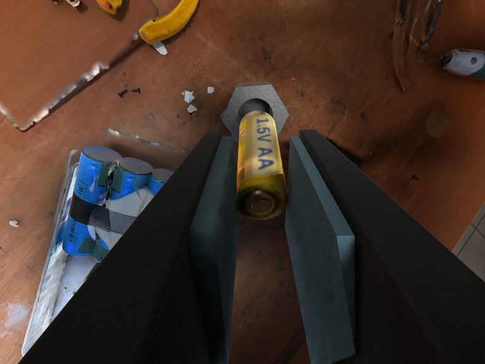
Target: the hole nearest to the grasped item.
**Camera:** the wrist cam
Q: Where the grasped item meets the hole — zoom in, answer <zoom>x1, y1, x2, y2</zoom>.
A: <zoom>170, 80, 340, 250</zoom>
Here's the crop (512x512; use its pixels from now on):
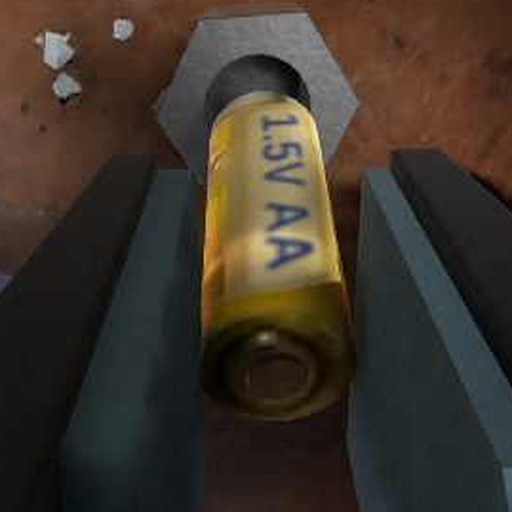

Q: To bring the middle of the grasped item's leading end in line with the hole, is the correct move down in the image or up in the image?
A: down

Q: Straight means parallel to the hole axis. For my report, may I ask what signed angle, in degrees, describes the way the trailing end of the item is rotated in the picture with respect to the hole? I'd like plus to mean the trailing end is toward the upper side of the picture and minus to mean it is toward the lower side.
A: -16°

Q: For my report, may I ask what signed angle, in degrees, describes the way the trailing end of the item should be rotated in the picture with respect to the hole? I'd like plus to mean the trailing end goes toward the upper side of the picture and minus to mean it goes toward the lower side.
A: +16°

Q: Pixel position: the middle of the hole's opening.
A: [257, 110]

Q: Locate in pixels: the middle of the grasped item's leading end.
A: [263, 139]

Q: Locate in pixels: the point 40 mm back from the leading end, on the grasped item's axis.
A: [276, 340]

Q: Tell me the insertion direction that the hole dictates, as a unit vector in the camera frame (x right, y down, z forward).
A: [0.02, -0.40, 0.91]

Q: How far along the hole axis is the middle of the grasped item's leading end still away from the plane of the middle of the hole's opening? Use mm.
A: Hard to tell from nearly end-on: roughly 24 to 38 mm. A look from the side would help.

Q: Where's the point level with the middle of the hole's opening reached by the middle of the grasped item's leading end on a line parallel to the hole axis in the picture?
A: [257, 100]
